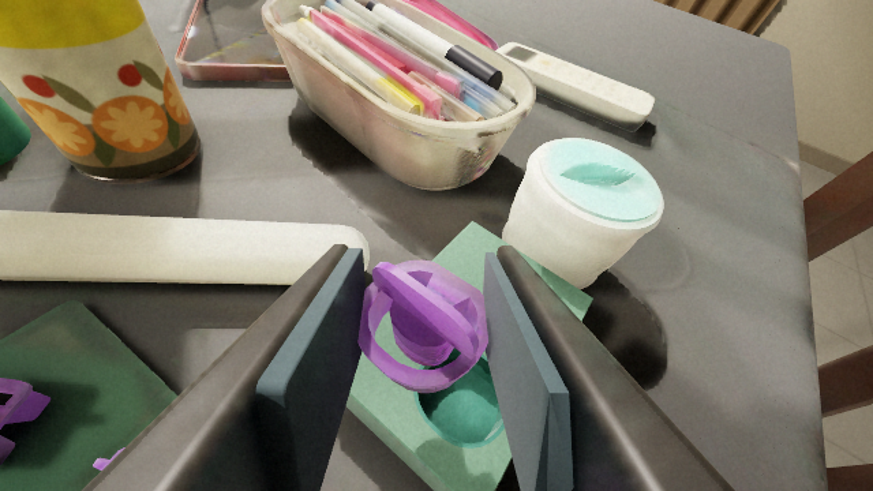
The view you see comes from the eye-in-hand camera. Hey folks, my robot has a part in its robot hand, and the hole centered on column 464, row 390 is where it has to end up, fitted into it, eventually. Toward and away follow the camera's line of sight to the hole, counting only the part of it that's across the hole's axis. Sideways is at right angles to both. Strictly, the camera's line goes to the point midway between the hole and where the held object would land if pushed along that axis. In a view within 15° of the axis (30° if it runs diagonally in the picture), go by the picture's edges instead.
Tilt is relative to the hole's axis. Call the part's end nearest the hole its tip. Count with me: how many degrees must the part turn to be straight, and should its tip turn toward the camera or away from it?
4 degrees, toward the camera.
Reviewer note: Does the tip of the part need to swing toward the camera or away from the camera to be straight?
The tip needs to swing 4° toward the camera.
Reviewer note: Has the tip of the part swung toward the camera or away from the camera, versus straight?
The tip has swung 4° away from the camera.
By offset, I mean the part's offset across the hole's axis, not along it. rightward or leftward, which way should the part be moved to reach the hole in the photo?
rightward
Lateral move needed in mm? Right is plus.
16 mm
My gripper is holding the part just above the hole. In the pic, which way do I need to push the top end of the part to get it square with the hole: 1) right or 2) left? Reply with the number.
1
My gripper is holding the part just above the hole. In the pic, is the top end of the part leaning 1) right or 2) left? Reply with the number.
2
